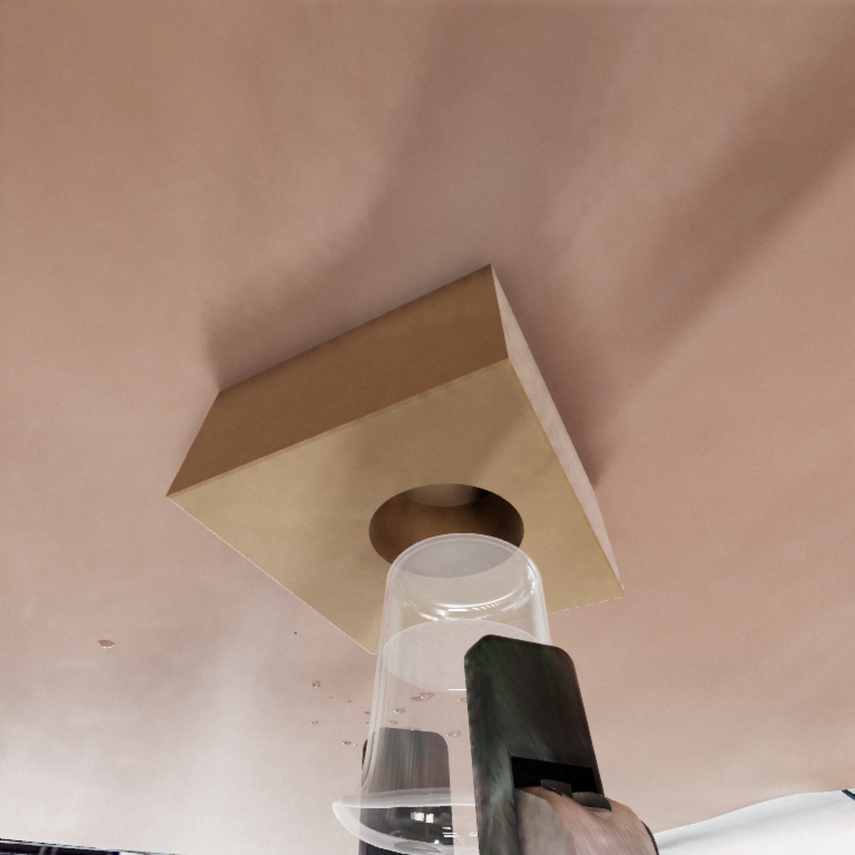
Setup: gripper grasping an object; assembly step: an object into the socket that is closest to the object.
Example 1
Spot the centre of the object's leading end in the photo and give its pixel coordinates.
(463, 572)

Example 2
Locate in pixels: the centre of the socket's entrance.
(446, 535)

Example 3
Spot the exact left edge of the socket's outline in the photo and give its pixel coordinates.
(369, 537)

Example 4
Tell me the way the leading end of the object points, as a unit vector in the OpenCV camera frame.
[0.05, -0.66, 0.75]

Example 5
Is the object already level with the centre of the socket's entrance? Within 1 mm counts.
no

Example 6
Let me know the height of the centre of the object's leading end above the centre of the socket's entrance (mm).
13.6

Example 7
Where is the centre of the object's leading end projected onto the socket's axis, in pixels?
(446, 573)

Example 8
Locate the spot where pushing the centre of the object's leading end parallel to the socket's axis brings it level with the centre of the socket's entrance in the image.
(461, 533)

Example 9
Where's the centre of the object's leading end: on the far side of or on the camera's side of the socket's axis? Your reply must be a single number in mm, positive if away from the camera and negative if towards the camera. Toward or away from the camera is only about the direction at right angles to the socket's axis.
-0.6

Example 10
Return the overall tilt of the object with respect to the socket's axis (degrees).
2
